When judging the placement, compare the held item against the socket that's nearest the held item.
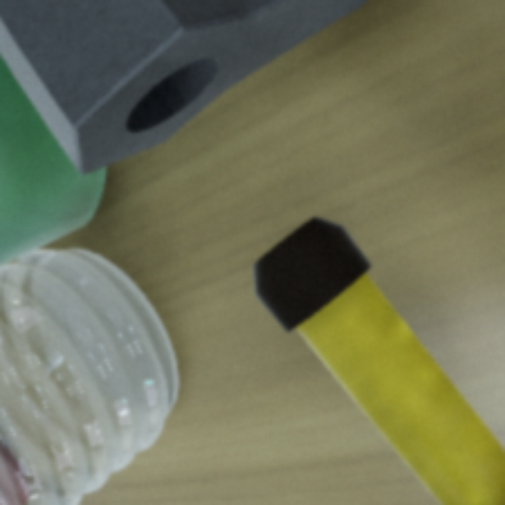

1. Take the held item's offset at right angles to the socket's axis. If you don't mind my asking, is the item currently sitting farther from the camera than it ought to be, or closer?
closer
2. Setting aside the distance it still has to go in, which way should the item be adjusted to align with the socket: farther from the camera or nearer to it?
Farther
